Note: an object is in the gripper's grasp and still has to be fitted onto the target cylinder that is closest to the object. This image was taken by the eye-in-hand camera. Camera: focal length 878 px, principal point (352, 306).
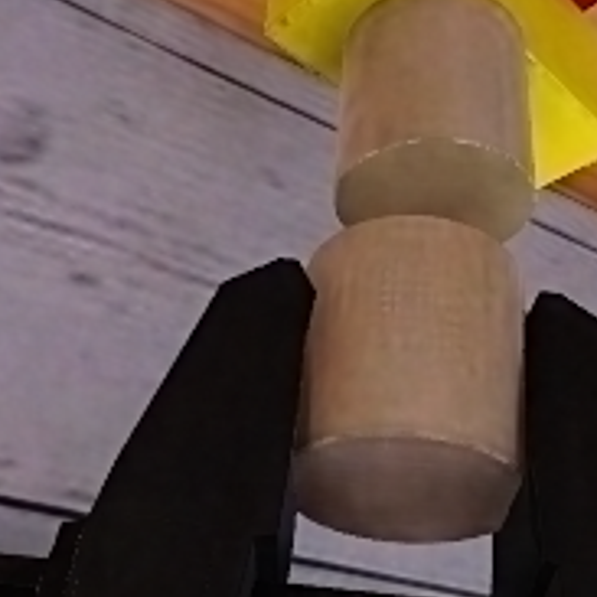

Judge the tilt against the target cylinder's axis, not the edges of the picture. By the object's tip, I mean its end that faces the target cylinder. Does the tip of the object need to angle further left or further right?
Further left
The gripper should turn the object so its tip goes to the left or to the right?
So the tip goes to the left.
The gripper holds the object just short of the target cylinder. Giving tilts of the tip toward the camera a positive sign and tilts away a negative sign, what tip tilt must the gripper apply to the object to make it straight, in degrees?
+6°
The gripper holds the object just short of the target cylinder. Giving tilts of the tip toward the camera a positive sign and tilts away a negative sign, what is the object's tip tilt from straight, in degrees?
-6°
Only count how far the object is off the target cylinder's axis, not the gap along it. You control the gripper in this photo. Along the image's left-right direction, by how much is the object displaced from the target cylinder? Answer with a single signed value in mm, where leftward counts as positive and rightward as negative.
+3 mm
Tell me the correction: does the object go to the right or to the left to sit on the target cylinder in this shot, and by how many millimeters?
To the right, 3 millimeters
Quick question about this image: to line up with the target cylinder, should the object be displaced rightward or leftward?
It should be displaced rightward.
